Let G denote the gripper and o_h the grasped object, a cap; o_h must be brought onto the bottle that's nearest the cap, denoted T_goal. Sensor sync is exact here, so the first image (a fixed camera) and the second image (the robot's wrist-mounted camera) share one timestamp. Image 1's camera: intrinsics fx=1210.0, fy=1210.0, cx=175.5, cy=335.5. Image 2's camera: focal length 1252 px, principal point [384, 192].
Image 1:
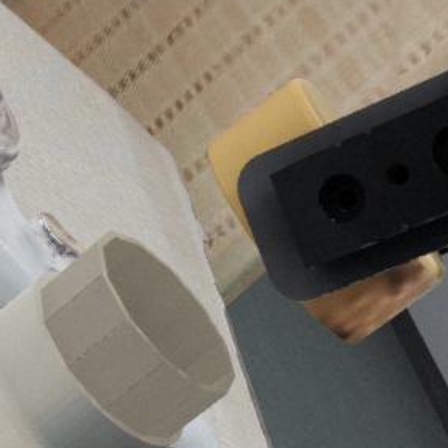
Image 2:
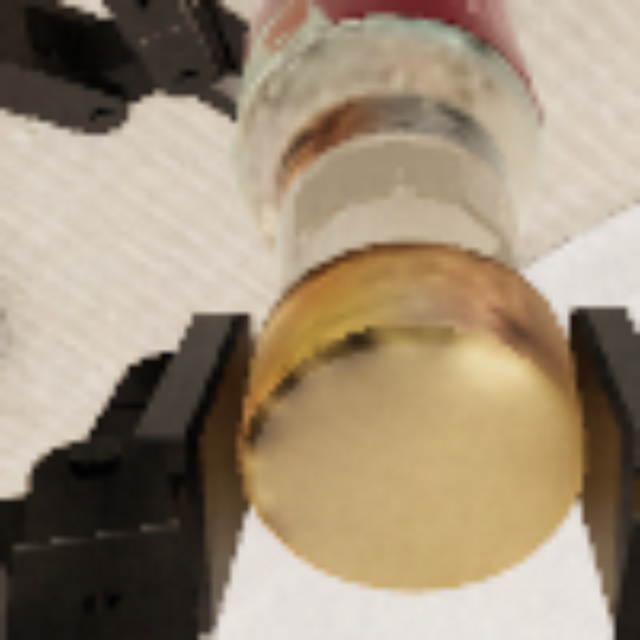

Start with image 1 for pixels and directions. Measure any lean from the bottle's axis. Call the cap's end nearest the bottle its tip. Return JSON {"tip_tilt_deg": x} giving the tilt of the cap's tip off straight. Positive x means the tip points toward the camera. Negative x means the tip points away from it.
{"tip_tilt_deg": 3}

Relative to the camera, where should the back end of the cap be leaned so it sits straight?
Toward the camera

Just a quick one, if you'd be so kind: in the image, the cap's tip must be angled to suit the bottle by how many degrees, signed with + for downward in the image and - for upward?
+2°

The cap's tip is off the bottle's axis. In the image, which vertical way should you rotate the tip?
Down
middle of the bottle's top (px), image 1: [169, 311]
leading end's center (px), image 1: [283, 243]
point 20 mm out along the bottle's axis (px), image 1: [256, 239]
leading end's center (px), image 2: [412, 374]
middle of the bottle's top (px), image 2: [400, 289]
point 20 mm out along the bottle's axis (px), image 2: [408, 377]
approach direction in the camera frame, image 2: [-0.04, -0.51, 0.86]
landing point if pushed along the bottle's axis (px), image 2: [401, 270]
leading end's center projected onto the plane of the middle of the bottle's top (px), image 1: [179, 326]
